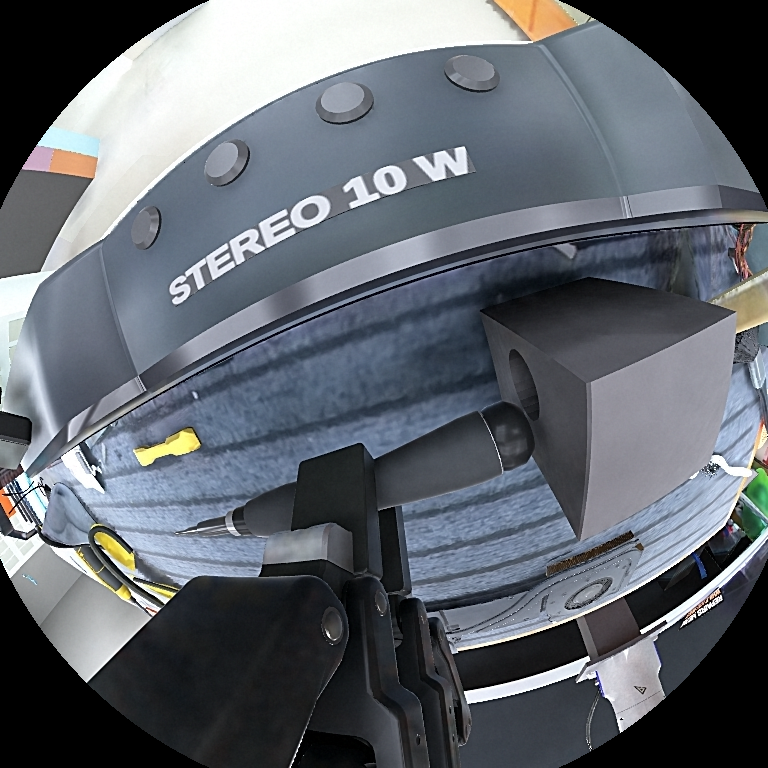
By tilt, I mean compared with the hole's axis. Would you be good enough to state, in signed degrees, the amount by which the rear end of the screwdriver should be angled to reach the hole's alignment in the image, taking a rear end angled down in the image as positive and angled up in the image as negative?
-4°
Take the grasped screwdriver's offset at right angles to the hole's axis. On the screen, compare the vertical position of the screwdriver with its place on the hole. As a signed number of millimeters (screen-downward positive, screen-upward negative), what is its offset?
+12.1 mm
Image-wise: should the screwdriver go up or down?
Up
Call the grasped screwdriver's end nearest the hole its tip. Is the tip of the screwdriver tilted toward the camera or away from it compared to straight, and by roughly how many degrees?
Away from the camera, 3°
